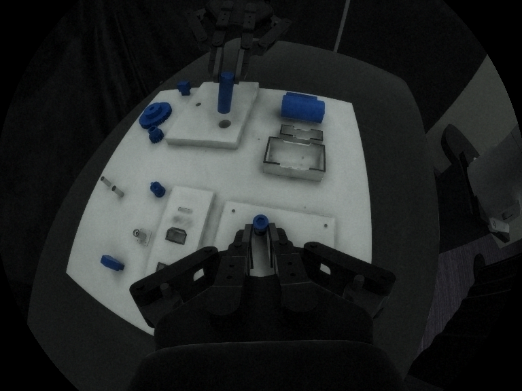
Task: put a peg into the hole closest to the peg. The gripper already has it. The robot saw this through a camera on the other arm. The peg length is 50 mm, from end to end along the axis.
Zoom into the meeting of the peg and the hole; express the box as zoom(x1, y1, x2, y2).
zoom(160, 50, 260, 150)
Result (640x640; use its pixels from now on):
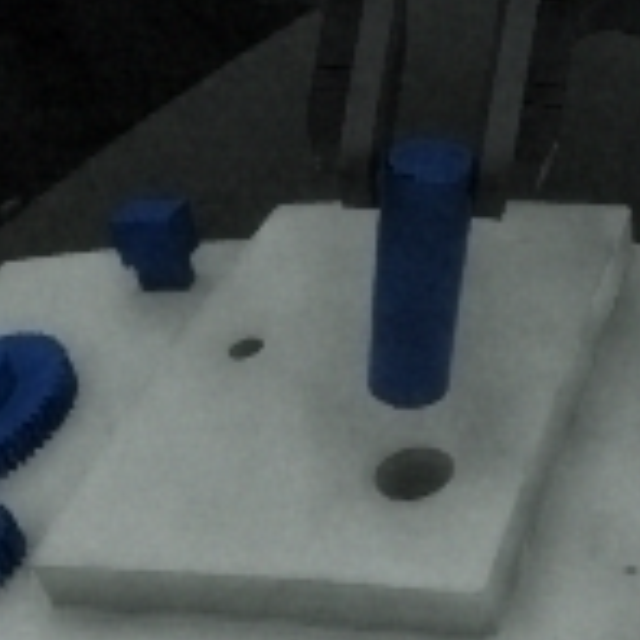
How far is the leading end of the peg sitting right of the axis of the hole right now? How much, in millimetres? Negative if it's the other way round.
2.5
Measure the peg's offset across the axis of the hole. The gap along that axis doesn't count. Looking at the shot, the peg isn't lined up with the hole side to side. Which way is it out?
Right
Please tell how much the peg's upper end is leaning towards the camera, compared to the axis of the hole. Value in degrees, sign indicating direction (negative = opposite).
4
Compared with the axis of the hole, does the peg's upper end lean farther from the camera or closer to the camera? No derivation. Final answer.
Closer
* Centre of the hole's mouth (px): (413, 472)
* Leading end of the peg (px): (408, 385)
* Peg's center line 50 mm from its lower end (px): (429, 159)
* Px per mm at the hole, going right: 4.8
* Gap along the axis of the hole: 22.6 mm
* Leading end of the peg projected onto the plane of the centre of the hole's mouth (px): (425, 470)
